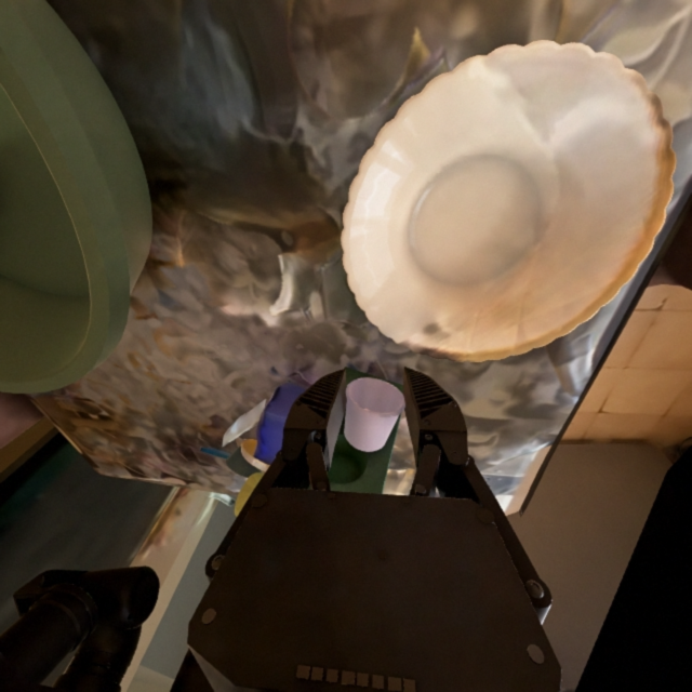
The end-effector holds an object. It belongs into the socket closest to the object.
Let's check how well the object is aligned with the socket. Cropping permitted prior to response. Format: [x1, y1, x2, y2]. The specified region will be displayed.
[280, 390, 440, 550]
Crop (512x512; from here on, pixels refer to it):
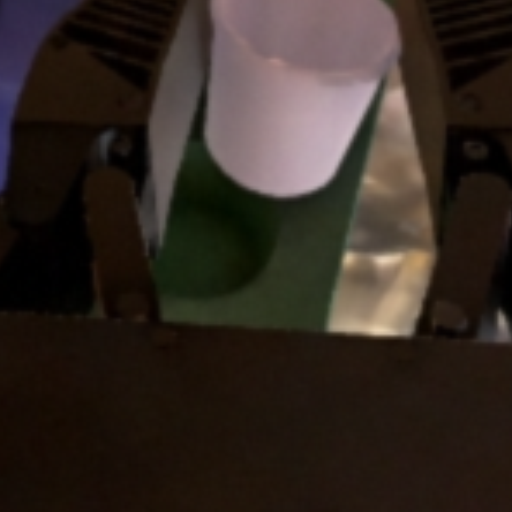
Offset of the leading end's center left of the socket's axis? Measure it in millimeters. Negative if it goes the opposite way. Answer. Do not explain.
-13.3
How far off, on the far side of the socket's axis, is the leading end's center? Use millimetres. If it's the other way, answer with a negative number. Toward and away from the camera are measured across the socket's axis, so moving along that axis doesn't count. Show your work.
Leading end at (270, 148), socket at (192, 214)
Gap along the axis ≈ 4.0 mm
Pushed straight in, it lands at (267, 159)
Its miss has a component of 72.1 px away from the camera
Scale that way ≈ 3.91 px/mm
Offset = 72.1 / 3.91 = 18.4 mm
So: 18.4
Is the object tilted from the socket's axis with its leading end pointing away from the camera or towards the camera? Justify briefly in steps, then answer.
If it were straight, the object would be seen about 38° from end-on
It's seen about 48° from end-on
Its tail end leans 48 - 38 = 10° away from the camera, so its leading end points towards the camera
So: towards
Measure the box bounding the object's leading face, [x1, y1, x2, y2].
[205, 103, 334, 200]
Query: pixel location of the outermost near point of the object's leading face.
(261, 196)
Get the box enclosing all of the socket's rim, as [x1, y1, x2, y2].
[103, 140, 279, 299]
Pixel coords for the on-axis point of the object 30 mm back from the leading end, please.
(299, 42)
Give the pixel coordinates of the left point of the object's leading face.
(206, 131)
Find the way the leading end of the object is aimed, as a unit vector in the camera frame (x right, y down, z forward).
[-0.18, 0.88, 0.44]
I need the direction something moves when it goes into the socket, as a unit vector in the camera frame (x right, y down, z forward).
[-0.13, 0.80, 0.59]
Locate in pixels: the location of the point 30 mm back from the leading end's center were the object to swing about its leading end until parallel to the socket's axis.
(294, 59)
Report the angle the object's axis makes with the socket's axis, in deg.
10 degrees
